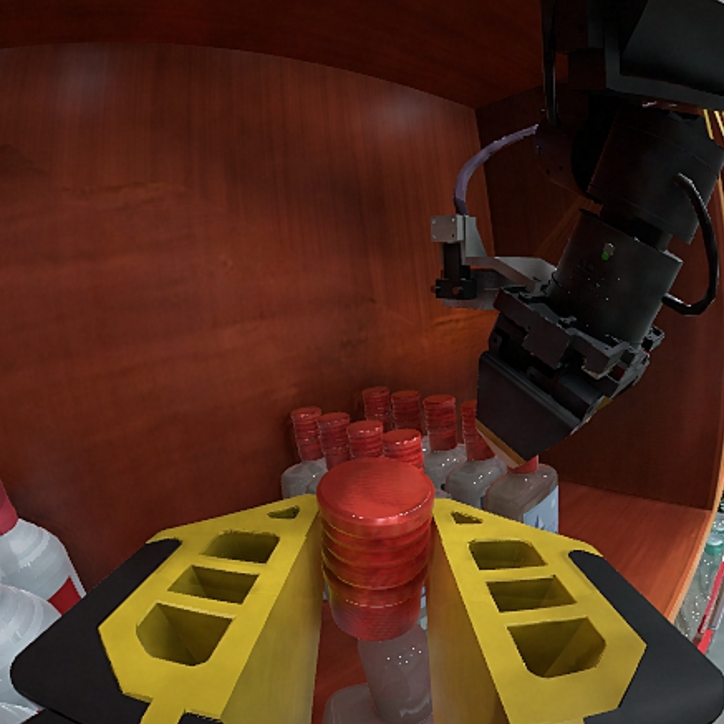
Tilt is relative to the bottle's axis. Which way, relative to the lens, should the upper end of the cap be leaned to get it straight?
Away from the lens
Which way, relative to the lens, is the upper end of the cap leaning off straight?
Toward the lens
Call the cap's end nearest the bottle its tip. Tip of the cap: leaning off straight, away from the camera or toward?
Away
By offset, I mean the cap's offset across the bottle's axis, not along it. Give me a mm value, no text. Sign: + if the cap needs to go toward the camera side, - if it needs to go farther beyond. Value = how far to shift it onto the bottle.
-4.1
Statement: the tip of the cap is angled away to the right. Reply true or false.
false
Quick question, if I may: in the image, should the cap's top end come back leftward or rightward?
It should come back 6.9° leftward.
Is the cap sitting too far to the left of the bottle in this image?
Yes
